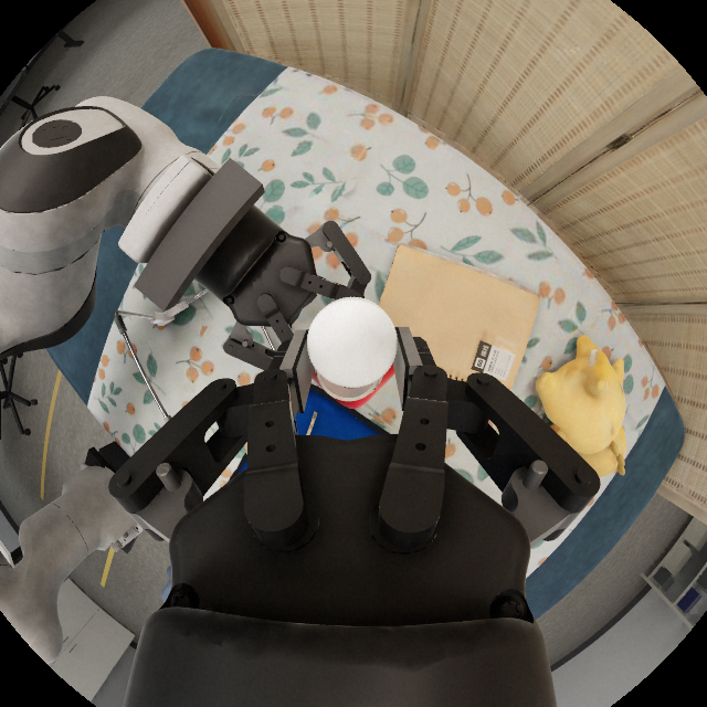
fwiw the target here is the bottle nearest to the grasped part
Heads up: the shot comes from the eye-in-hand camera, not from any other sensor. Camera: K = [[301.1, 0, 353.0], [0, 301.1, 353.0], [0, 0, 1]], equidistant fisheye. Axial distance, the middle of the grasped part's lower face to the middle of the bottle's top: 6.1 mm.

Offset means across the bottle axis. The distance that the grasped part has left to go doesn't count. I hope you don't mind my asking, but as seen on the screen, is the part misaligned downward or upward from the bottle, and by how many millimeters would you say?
Upward, 17 mm

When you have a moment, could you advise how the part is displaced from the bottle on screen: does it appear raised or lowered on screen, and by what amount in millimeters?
Raised, 17 mm

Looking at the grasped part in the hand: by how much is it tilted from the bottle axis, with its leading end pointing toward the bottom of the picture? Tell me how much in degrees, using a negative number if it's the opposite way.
-6

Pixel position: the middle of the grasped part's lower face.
(352, 338)

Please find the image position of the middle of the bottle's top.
(348, 370)

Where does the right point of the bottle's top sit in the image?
(380, 370)

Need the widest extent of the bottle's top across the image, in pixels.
64 px

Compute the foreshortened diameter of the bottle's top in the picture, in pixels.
62 px

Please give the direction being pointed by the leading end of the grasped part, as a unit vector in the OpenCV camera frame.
[0.02, -0.22, 0.98]

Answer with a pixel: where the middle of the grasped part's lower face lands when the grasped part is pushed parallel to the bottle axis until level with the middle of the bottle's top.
(353, 337)

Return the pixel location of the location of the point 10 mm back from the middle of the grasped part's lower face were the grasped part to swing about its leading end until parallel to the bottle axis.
(352, 339)
